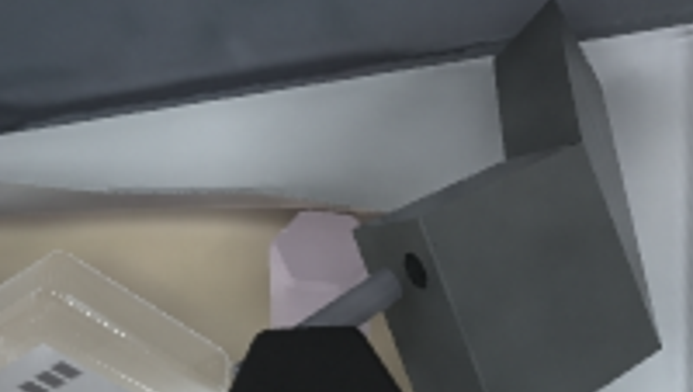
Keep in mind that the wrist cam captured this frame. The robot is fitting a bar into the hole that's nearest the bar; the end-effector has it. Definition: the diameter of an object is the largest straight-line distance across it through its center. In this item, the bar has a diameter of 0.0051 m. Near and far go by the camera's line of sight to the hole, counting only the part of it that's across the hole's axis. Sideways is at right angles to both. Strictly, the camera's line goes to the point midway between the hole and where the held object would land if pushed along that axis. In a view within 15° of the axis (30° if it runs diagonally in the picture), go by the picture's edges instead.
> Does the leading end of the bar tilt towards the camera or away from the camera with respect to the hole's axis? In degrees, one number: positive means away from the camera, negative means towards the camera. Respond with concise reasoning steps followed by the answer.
If it were straight, the bar would be seen about 64° from end-on
It's seen about 64° from end-on
Its back end leans 64 - 64 = 0°
Answer: 0
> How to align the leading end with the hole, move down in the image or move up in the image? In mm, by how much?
0.0 mm
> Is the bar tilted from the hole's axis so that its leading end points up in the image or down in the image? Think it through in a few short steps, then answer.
Leading end at (392, 282)
10 mm back along its center line: (339, 318)
If it were straight, that would be at (335, 311)
The difference has a component of 8.0 px down in the image
At about 7.06 px/mm, that's 8.0 / 7.06 = 1.1 mm
Its back end leans asin(1.1 / 10) = 6° that way, so its leading end points up in the image
Answer: up
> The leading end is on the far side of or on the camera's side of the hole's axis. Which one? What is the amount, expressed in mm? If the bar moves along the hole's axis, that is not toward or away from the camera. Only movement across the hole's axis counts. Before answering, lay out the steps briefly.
Leading end at (392, 282), hole at (415, 270)
Gap along the axis ≈ 2.1 mm
Pushed straight in, it lands at (403, 276)
Its miss has a component of 13.2 px away from the camera
Scale that way ≈ 3.07 px/mm
Offset = 13.2 / 3.07 = 4.3 mm
Answer: 4.3 mm to the far side
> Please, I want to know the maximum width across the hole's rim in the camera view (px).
40
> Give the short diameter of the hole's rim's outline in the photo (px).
18
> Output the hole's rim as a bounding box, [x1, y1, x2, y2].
[403, 252, 427, 289]
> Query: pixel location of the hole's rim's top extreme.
(406, 252)
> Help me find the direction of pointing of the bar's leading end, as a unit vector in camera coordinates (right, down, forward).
[0.72, -0.39, 0.57]
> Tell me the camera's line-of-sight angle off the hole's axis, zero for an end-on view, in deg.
63
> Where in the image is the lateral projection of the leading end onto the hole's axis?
(403, 276)
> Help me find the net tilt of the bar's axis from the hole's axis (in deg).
7
